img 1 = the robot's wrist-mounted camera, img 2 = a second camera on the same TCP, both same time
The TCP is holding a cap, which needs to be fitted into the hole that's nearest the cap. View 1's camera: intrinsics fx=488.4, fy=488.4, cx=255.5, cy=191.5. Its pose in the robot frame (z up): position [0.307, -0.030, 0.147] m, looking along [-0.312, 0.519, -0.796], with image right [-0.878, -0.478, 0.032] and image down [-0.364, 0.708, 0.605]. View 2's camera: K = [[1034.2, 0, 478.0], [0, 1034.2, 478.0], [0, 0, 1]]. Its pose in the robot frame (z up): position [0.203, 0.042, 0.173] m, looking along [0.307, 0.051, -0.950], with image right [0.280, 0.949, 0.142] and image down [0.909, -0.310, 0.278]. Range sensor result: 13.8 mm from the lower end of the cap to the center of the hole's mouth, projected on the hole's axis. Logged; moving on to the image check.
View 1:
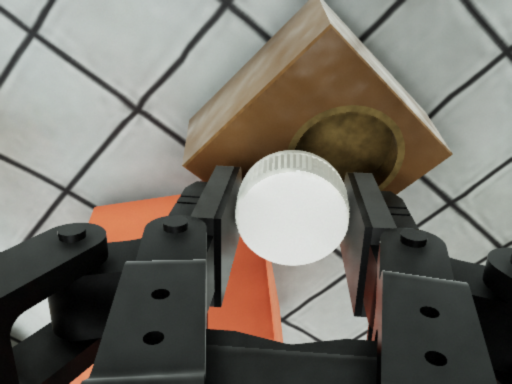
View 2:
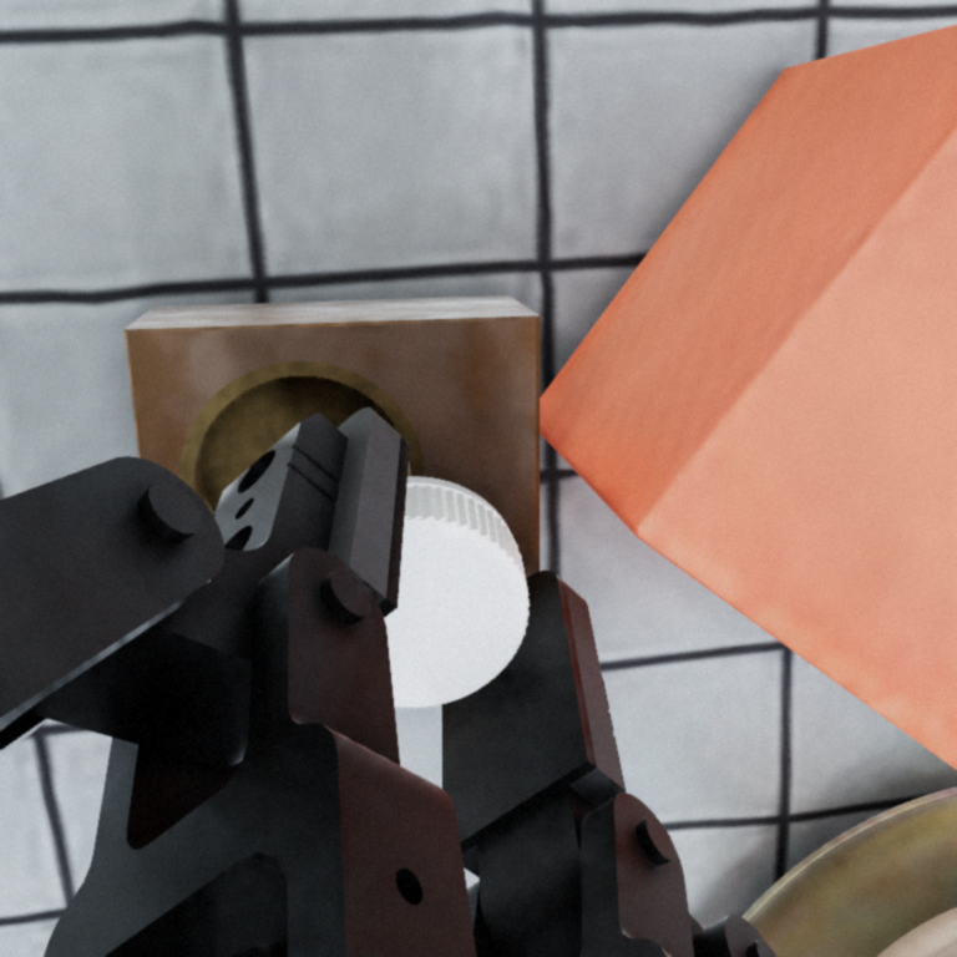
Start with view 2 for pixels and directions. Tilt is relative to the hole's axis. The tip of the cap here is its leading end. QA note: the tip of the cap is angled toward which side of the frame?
Right
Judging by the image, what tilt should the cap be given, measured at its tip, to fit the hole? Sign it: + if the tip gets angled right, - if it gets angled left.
-3°
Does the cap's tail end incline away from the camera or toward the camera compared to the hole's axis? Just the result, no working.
Away
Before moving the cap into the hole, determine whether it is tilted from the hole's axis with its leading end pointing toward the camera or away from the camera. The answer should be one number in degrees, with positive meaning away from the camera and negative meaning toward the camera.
-11
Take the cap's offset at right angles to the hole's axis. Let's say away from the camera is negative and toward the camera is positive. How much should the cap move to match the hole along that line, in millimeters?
+10 mm
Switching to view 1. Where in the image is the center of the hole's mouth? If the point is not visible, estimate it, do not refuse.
(345,159)
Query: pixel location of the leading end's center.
(292,198)
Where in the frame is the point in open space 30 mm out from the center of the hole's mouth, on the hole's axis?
(366,226)
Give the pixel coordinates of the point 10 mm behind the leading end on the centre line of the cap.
(292,216)
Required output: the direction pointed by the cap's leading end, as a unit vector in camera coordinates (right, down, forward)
[0.07, -0.46, 0.88]
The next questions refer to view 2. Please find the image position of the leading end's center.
(411,570)
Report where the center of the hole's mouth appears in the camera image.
(304,481)
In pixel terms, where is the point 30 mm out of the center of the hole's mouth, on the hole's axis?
(299,553)
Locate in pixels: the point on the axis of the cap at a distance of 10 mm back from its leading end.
(415,612)
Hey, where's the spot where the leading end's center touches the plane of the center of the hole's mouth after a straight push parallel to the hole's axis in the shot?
(404,536)
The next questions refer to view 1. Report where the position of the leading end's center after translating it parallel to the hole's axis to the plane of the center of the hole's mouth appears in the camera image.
(288,170)
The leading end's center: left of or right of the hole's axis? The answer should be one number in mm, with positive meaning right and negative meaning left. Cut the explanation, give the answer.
-17
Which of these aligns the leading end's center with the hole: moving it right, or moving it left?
Right
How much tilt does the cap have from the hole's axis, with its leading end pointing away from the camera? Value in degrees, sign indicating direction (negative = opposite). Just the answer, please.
11
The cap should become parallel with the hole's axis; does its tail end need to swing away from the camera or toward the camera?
Away
